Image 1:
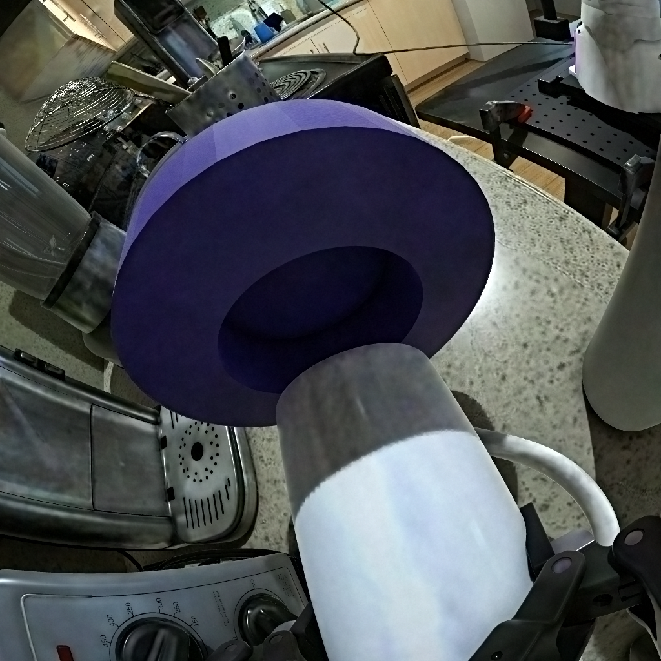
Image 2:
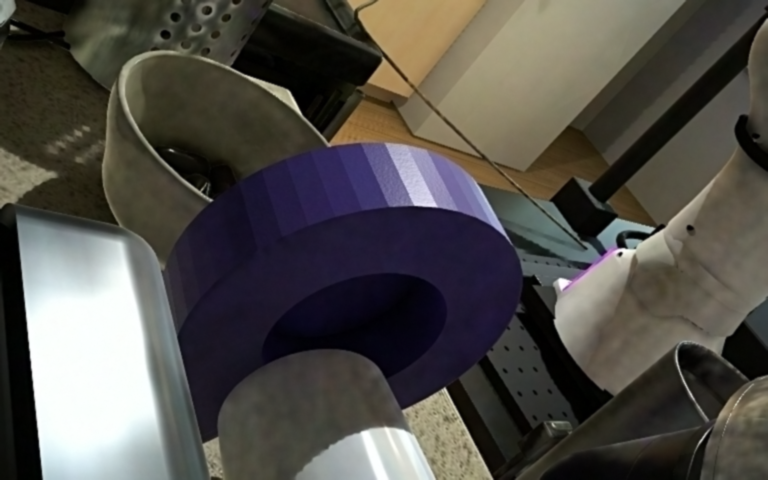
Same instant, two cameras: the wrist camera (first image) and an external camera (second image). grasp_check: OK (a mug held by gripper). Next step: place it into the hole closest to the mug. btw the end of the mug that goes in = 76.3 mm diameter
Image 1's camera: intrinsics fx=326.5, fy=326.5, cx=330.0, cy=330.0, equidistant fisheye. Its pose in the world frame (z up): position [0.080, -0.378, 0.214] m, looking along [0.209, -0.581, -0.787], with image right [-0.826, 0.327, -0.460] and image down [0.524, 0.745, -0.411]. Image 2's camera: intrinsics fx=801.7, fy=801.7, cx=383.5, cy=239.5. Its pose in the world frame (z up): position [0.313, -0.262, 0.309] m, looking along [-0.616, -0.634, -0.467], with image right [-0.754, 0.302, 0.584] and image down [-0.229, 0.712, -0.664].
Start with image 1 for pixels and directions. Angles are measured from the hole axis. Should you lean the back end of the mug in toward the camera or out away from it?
away
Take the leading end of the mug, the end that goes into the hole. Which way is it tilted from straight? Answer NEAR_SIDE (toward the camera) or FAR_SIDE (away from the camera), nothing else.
FAR_SIDE
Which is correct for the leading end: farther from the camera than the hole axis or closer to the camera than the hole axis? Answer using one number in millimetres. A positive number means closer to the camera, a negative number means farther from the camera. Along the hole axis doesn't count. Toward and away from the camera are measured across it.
-35
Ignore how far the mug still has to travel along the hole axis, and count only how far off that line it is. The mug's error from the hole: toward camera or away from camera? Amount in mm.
Away from camera, 35 mm.
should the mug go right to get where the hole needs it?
no
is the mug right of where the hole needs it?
yes
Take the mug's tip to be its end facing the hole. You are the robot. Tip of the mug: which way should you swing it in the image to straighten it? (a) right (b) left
b
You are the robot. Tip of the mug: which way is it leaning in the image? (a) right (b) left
a
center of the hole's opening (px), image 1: x=326, y=335
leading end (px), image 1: x=353, y=390
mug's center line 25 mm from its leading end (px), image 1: x=372, y=440
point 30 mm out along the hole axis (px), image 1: x=356, y=405
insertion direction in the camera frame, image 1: [-0.33, -0.75, 0.58]
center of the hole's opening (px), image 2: x=356, y=338
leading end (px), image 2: x=301, y=400
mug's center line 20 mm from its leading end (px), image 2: x=313, y=440
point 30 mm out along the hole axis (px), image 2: x=378, y=398
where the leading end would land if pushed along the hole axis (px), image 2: x=296, y=383
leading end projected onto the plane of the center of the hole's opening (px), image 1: x=346, y=374
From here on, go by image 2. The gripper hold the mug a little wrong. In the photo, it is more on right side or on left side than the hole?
Left side
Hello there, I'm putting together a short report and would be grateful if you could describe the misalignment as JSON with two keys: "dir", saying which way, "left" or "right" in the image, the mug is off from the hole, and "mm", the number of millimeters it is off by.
{"dir": "left", "mm": 30}
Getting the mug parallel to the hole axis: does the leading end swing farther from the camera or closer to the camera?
closer
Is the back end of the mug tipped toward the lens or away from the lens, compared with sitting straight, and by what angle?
Toward the lens, 3°
